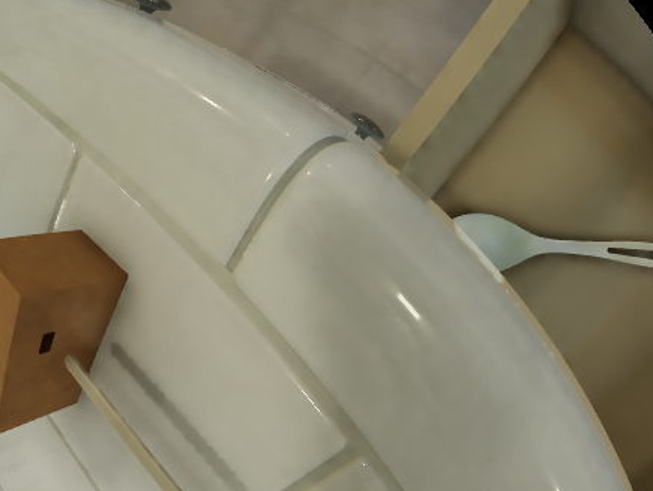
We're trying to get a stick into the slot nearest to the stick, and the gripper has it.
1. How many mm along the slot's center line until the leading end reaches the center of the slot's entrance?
3 mm
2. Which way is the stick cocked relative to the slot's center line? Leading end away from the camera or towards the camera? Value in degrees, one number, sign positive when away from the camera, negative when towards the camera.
1.0
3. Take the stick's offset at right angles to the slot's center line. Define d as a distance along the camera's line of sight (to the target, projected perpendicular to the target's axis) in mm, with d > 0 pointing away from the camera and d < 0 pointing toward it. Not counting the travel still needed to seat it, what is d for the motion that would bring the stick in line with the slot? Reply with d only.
-8
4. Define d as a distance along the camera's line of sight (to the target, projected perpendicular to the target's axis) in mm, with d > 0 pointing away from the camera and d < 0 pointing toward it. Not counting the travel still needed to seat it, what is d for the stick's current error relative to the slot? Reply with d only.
8
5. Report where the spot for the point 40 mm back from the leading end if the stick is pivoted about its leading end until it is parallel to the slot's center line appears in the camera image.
(152, 464)
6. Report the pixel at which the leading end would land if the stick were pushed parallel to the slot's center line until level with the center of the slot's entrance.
(61, 350)
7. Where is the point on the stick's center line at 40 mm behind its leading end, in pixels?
(151, 464)
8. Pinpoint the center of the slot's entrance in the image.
(46, 343)
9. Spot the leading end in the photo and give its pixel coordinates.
(67, 357)
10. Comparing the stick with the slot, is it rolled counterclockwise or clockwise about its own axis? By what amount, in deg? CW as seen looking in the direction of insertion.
Unclear from this view: probably between 23.0° clockwise and 10.0° counterclockwise. I'd look again from closer, or from another side.
